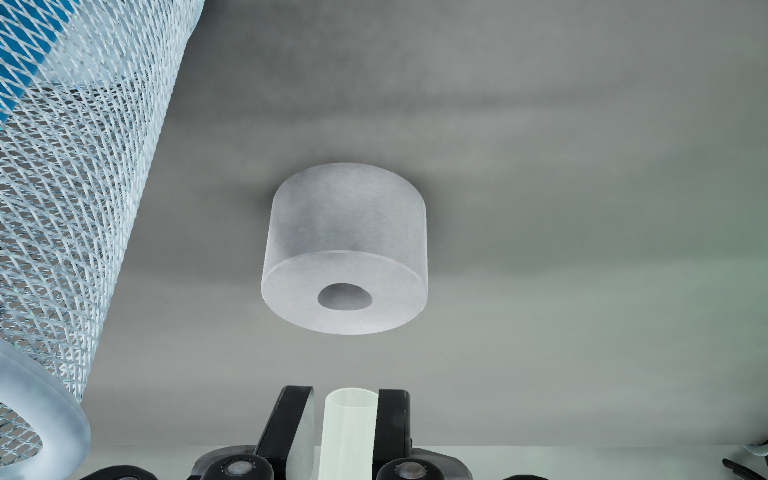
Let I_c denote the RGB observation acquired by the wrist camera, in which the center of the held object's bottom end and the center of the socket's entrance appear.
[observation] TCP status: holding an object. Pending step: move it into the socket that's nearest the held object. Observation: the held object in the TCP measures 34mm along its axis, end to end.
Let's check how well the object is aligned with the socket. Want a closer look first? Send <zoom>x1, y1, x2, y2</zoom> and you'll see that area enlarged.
<zoom>220, 180, 520, 480</zoom>
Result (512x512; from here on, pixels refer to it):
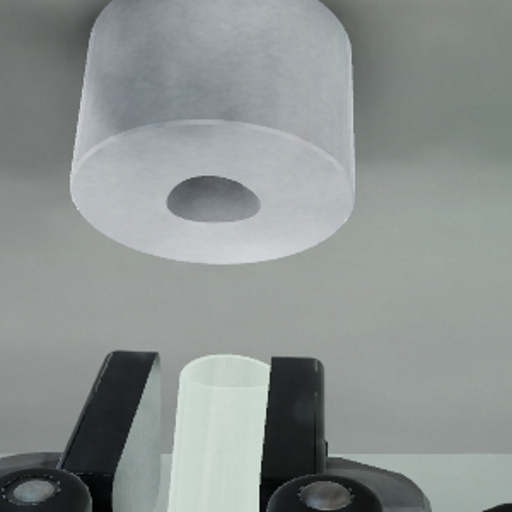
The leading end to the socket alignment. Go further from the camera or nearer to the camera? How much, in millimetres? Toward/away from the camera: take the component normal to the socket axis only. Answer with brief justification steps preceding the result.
Leading end at (230, 373), socket at (212, 201)
Gap along the axis ≈ 32.0 mm
Pushed straight in, it lands at (238, 186)
Its miss has a component of 16.0 px nearer to the camera
Scale that way ≈ 3.01 px/mm
Offset = 16.0 / 3.01 = 5.3 mm
So: 5.3 mm further
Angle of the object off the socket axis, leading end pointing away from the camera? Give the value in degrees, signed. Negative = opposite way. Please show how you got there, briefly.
If it were straight, the object would be seen about 69° from end-on
It's seen about 70° from end-on
Its back end leans 70 - 69 = 1° further from the camera, so its leading end points nearer to the camera
So: -1
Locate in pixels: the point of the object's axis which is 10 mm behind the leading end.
(226, 441)
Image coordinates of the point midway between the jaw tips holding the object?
(223, 430)
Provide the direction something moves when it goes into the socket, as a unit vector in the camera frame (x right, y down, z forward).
[0.02, -0.82, 0.57]
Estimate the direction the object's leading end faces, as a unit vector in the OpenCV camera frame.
[0.04, -0.83, 0.55]
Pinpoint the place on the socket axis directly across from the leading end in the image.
(202, 385)
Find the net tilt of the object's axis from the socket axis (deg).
2
